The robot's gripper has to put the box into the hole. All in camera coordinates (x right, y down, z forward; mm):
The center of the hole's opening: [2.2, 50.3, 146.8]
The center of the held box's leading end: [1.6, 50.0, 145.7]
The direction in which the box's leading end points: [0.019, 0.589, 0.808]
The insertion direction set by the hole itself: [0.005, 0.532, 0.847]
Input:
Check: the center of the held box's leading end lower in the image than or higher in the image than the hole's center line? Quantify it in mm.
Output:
0 mm
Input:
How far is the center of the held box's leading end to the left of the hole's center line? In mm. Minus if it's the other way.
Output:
1
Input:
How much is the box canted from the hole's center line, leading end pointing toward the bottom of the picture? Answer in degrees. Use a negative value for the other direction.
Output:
4
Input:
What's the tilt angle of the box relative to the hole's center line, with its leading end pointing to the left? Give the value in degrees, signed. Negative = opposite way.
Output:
-1
